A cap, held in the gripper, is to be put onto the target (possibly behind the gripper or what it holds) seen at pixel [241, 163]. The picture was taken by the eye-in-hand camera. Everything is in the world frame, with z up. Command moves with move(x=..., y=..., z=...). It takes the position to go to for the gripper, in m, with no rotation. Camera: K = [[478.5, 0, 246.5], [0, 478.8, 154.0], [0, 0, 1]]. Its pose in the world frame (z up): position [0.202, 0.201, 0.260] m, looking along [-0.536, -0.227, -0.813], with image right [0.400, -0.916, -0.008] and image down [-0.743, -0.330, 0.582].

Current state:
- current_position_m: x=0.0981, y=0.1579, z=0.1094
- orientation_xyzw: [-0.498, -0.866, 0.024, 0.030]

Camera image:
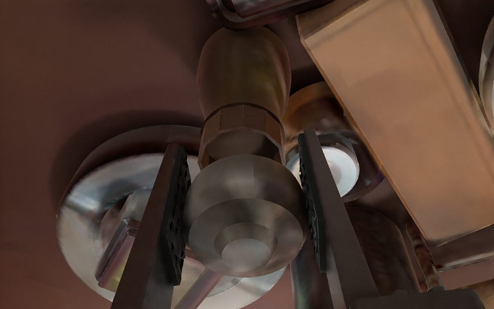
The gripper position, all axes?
x=0.0981, y=0.1579, z=0.1094

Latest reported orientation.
[-0.498, -0.866, 0.024, 0.030]

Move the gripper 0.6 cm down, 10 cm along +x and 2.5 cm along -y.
move(x=0.1981, y=0.1329, z=0.1034)
